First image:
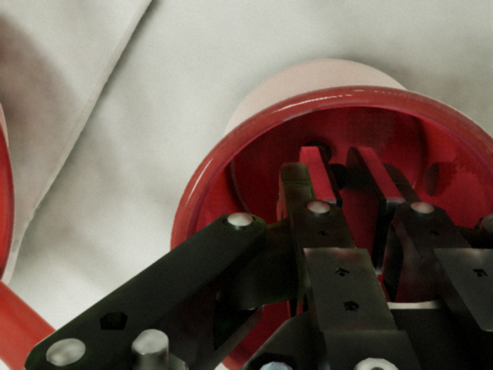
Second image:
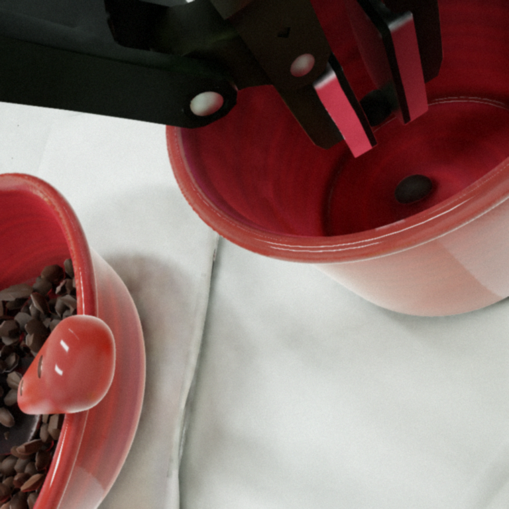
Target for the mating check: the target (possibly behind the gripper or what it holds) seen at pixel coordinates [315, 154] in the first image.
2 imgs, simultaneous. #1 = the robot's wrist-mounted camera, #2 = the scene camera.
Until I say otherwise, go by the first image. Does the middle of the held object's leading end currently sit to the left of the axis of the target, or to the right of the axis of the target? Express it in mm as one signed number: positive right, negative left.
4.0
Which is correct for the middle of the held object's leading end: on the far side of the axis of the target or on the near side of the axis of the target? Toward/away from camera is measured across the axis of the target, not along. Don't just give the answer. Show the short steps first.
The first image: leading end at x=332, y=174, target at x=315, y=154
The second image: leading end at x=375, y=112, target at x=409, y=184
Let g be the gap along the axis, d the offset away from the first image's camera, and s the offset to the right in the first image
s ≈ 4.0 mm
In the first image it looks 7.1 mm out along the axis: 0.33 g + 0.94 d - 0.03 s = 7.1
In the second image it looks 21.6 mm out along the axis: 0.49 g - 0.83 d + 0.27 s = 21.6
Solving: g = 34.4 mm, d = -4.4 mm
So: near side
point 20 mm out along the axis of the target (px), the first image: x=319, y=173
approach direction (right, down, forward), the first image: [0.05, -0.38, 0.92]
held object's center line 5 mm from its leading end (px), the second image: x=370, y=102
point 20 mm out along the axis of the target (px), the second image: x=391, y=155
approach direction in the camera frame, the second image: [0.52, 0.30, 0.80]
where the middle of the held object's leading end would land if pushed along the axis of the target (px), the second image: x=408, y=168
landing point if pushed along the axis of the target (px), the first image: x=323, y=140
